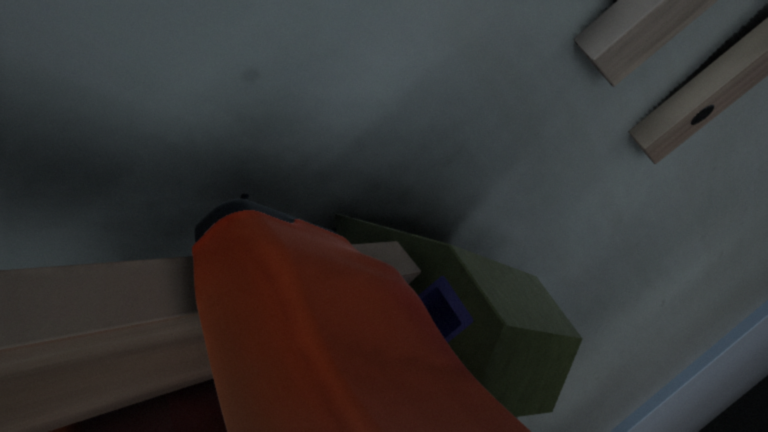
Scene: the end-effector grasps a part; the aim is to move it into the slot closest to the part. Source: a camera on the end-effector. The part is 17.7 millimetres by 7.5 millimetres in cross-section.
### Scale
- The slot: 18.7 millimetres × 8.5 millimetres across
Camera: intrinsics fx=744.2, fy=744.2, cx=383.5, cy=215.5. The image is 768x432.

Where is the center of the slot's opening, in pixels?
(411, 336)
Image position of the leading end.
(376, 287)
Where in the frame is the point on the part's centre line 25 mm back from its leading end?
(307, 301)
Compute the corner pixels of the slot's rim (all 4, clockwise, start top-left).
(362, 347), (437, 286), (462, 324), (385, 386)
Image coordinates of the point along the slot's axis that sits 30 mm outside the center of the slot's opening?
(317, 326)
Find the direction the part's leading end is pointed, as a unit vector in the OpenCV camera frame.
[0.40, 0.00, 0.91]
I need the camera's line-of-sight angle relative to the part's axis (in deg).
25 deg
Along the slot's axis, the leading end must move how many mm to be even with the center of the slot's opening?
4.0 mm
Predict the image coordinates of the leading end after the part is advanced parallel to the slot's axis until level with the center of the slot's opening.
(387, 289)
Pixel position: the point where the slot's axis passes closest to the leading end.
(400, 335)
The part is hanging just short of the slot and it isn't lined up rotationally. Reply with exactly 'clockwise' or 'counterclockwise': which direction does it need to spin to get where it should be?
clockwise
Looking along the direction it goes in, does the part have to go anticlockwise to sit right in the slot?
No
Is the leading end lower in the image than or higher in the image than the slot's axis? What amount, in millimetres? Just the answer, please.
Higher, 7.7 mm
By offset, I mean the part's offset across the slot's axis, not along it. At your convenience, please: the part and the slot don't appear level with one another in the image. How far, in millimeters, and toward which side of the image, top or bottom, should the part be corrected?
Toward the bottom, 7.7 mm
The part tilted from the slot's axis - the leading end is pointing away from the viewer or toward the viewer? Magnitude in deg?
Away, 7 deg
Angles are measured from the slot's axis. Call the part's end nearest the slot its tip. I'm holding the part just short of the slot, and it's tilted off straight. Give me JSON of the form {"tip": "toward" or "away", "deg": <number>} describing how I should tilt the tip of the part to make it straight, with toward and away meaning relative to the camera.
{"tip": "toward", "deg": 7}
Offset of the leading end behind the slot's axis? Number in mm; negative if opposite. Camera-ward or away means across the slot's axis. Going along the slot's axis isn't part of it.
6.4
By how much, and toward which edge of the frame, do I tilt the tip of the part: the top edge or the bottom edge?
10° toward the bottom edge
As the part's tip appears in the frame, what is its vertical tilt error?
Tip tilted up
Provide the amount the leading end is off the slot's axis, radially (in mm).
10.1 mm
